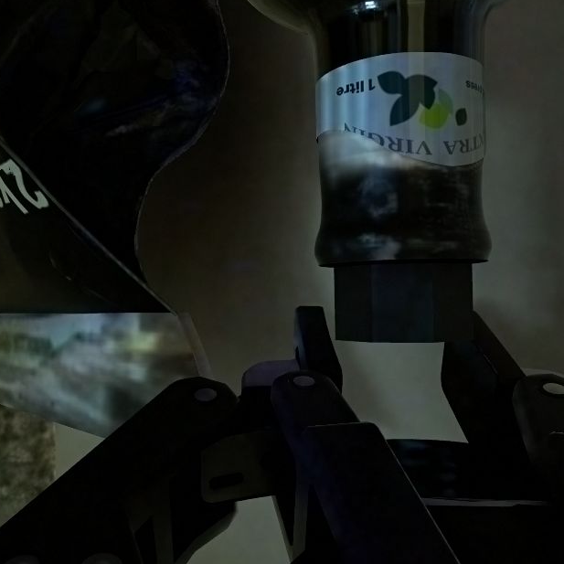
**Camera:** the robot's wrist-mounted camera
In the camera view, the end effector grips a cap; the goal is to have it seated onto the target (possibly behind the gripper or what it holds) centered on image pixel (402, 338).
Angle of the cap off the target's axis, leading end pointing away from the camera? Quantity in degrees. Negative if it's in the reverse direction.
+21
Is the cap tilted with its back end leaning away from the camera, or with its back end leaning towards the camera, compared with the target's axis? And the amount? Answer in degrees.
21° towards
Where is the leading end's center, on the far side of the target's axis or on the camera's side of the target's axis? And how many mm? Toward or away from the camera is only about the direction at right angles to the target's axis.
Hard to tell from this view: probably between 4.0 mm to the camera's side and 10.0 mm to the far side. A closer look or another angle would help.
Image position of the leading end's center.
(414, 452)
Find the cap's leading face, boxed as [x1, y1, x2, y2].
[331, 438, 502, 463]
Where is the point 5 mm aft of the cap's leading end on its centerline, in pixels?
(415, 478)
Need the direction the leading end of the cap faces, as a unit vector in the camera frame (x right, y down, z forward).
[0.06, -0.93, 0.36]
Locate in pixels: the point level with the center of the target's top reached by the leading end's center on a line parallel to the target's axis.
(411, 337)
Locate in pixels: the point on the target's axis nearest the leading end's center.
(405, 455)
